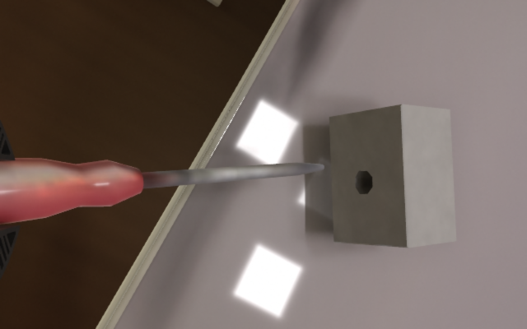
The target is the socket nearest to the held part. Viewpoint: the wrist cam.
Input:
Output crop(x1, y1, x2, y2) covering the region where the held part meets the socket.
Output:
crop(280, 130, 400, 250)
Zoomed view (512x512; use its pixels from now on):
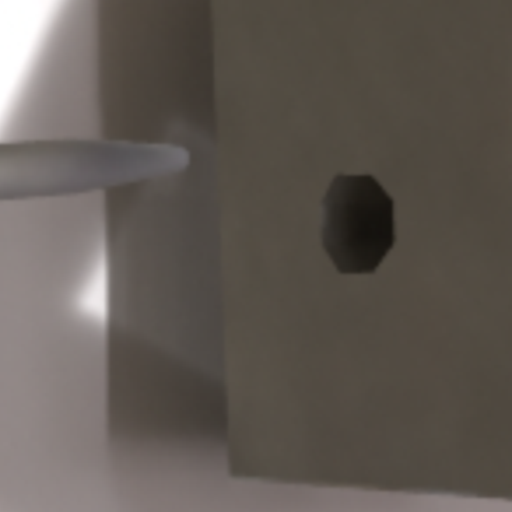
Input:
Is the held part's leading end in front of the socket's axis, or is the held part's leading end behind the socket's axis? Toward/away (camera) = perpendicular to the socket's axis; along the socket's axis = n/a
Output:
behind
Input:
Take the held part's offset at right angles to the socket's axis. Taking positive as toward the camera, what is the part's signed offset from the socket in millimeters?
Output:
-3 mm
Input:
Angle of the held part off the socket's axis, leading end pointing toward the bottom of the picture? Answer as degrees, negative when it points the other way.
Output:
-3
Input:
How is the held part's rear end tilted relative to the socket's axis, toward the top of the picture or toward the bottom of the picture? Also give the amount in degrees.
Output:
down, 3 degrees
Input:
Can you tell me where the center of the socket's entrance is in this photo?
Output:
[354, 223]
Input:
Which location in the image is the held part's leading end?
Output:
[182, 158]
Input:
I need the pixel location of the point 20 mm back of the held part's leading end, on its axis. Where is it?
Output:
[49, 168]
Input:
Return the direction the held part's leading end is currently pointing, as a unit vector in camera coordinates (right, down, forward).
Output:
[0.77, -0.05, 0.63]
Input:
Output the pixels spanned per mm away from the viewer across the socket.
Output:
6.5
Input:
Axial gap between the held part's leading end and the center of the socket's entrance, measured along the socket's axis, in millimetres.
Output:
25 mm
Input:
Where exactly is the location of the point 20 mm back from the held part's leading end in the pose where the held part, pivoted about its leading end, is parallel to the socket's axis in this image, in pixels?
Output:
[47, 158]
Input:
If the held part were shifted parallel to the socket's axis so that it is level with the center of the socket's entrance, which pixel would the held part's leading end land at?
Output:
[335, 158]
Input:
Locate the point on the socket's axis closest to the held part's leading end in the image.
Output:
[201, 226]
